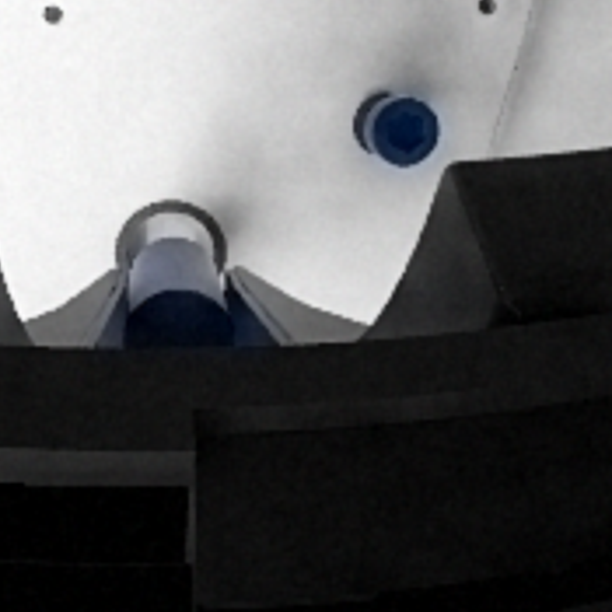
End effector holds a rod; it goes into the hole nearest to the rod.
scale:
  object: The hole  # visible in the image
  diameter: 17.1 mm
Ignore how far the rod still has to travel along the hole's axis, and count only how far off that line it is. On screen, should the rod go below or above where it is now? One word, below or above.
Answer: above
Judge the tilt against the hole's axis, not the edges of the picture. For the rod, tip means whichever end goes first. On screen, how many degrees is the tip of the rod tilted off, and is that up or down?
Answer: 2.0°, down
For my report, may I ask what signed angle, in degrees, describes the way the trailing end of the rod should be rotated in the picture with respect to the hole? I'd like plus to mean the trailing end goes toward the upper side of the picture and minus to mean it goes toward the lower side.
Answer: -2.0°
